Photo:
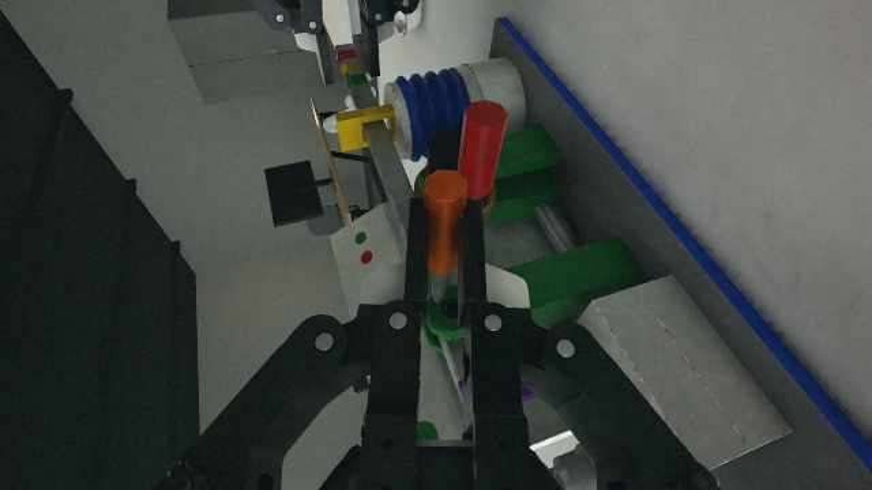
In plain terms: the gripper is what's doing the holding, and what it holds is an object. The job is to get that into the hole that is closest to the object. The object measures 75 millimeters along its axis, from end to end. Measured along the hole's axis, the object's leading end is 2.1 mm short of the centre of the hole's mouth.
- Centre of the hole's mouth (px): (452,308)
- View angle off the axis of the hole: 27°
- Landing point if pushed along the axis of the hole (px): (437,301)
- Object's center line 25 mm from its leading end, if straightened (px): (441,270)
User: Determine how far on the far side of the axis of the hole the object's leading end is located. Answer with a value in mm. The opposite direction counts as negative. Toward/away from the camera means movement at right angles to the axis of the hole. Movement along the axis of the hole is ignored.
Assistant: 2
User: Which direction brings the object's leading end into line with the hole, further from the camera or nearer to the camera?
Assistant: Nearer
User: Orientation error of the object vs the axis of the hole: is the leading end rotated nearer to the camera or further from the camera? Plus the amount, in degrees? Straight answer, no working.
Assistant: 0°
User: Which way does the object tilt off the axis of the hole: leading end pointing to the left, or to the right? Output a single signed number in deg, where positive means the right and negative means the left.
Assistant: 1
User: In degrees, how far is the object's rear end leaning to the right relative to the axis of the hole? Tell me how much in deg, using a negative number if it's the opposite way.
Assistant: -1
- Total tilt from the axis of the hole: 1°
